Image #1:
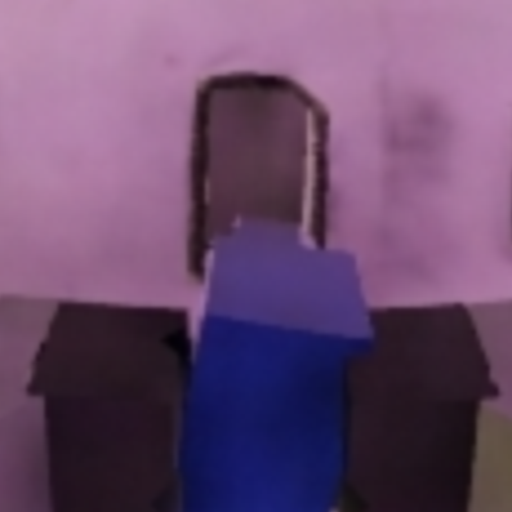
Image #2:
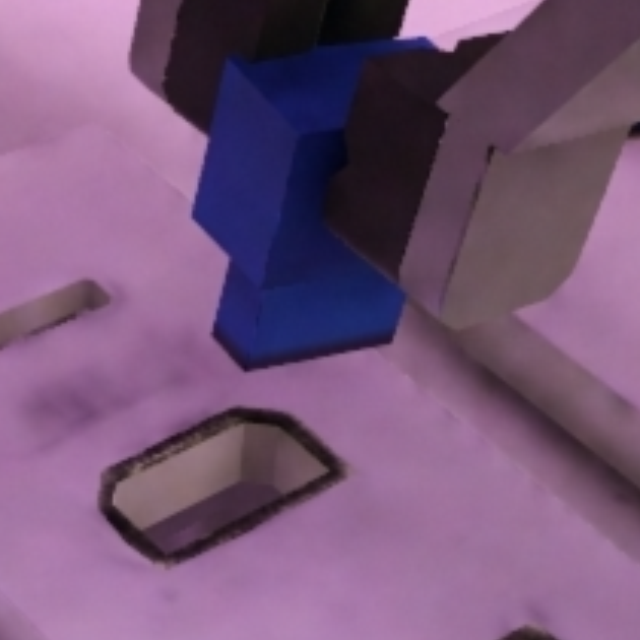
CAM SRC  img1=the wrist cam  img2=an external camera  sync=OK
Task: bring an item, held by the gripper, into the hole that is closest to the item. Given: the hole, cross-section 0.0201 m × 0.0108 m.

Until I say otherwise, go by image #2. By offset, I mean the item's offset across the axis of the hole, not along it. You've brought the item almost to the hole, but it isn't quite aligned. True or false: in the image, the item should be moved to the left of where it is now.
True
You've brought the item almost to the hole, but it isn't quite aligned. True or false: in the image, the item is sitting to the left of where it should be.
False
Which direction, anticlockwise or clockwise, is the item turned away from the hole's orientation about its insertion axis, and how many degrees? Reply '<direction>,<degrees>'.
clockwise,7
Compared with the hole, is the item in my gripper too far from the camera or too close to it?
It's too far from the camera.
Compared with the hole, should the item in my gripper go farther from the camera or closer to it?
It should go closer to the camera.
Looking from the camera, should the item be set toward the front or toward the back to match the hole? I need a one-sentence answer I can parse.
It should be set toward the front.
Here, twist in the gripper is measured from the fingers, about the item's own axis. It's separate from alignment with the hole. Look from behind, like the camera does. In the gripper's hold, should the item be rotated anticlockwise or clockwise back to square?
It should be rotated anticlockwise by 9 degrees.
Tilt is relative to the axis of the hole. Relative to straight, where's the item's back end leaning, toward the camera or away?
It's leaning away from the camera.
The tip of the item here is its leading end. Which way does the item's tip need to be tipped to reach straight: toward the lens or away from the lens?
Away from the lens, by 5°.
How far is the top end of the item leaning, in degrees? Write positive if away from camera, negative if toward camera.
+5°
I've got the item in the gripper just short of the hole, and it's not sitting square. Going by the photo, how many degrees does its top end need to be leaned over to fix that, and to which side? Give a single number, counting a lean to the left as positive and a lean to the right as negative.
8°
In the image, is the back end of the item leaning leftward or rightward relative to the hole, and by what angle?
Rightward, 8°
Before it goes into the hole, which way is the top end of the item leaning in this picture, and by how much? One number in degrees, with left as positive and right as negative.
-8°
